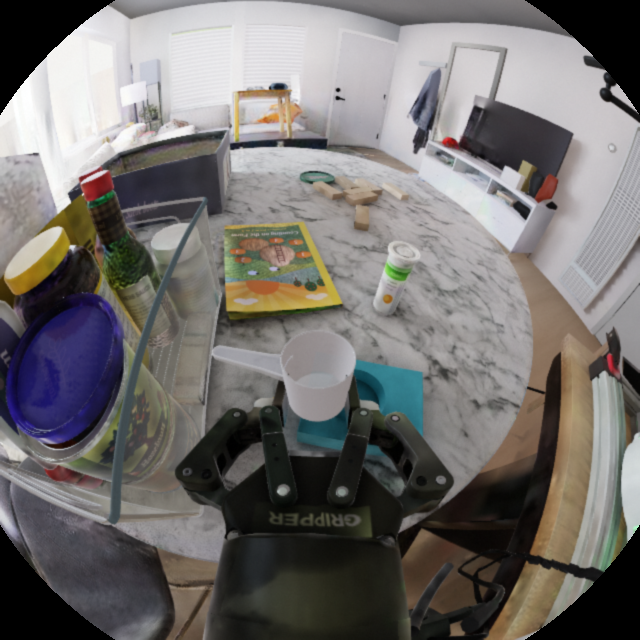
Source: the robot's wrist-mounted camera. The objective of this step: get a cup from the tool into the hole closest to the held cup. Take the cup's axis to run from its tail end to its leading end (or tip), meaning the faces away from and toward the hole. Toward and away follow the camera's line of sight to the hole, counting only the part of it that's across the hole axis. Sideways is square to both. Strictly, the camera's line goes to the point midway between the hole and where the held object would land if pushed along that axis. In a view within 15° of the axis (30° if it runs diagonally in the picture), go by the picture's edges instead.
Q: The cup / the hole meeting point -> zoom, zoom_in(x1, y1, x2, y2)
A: zoom_in(180, 310, 440, 570)
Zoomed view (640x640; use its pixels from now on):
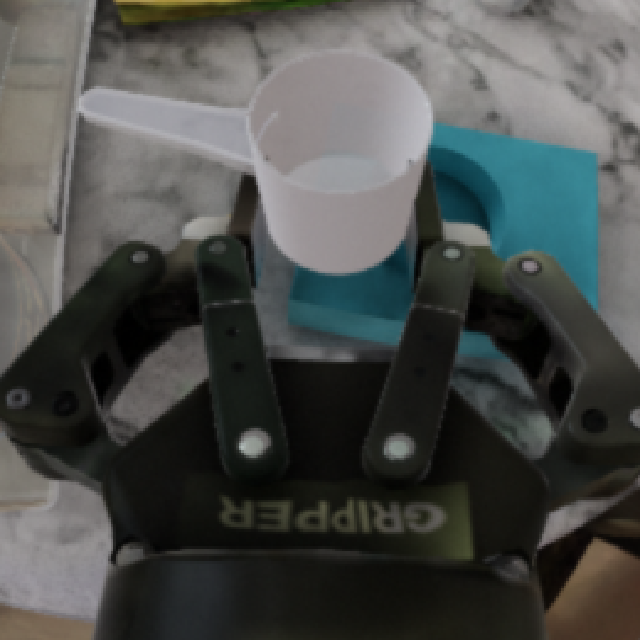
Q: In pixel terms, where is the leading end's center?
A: x=337, y=211
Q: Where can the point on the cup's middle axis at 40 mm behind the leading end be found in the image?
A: x=339, y=133
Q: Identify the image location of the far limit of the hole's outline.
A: x=453, y=150
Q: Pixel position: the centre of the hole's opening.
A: x=433, y=211
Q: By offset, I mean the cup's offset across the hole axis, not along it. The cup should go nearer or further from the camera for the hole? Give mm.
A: Further, 15 mm.
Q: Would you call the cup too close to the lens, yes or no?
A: Yes
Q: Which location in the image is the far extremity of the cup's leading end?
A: x=362, y=156
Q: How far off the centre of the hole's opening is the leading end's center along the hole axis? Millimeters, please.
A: 6 mm
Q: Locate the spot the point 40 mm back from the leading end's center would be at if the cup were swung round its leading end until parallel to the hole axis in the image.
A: x=351, y=149
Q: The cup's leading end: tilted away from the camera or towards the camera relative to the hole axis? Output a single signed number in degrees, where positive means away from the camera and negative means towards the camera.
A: -5
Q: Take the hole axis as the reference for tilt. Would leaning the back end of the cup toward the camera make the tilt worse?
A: No
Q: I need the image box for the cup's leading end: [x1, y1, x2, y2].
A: [265, 153, 409, 276]
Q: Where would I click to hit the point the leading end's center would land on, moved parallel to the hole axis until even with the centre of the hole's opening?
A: x=336, y=219
